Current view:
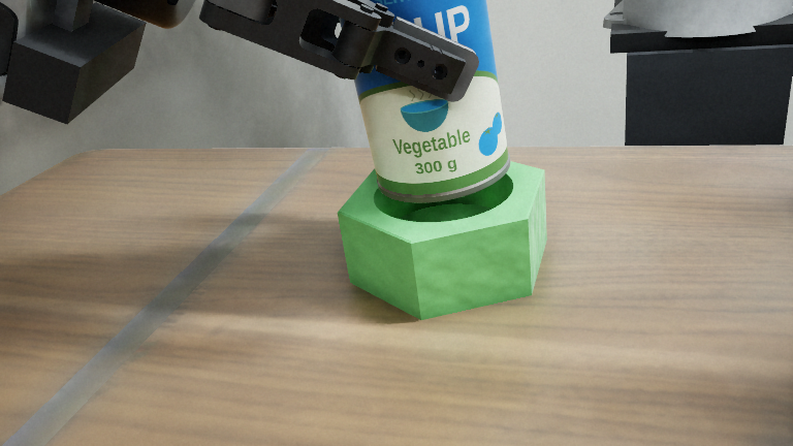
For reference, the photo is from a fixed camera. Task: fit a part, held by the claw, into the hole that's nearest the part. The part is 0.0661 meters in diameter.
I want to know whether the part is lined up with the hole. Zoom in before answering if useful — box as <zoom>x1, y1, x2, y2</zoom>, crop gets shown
<zoom>270, 0, 580, 310</zoom>
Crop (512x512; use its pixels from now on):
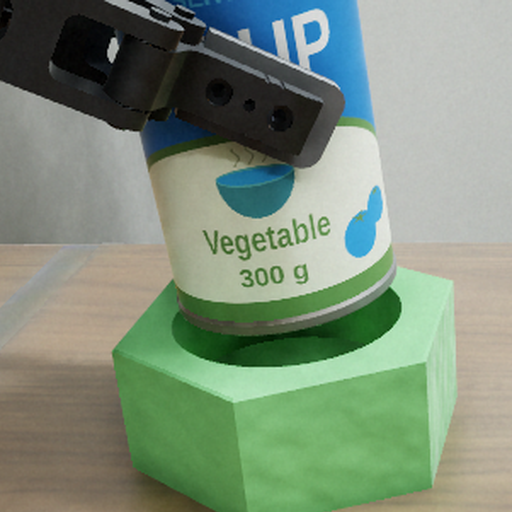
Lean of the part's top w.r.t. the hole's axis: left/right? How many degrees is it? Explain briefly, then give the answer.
Bottom at [286, 283]
50 mm back along its center line: [255, 121]
If it were straight, that would be at [269, 119]
The difference has a component of 13.8 px left
At about 3.58 px/mm, that's 13.8 / 3.58 = 3.9 mm
Its top leans asin(3.9 / 50) = 4° that way, so its bottom points right
Answer: 4° left
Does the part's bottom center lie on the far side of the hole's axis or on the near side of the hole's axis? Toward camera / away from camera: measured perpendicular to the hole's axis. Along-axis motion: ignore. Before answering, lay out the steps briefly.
Bottom at [286, 283], hole at [285, 313]
Gap along the axis ≈ 3.7 mm
Pushed straight in, it lands at [287, 295]
Its miss has a component of 18.1 px to the far side
Scale that way ≈ 1.38 px/mm
Offset = 18.1 / 1.38 = 13.1 mm
Answer: far side
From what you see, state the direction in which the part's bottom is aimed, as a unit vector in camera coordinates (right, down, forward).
[0.20, 0.87, 0.45]
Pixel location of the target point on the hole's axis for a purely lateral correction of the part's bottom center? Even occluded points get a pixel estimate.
[284, 302]
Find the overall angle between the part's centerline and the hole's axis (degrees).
4
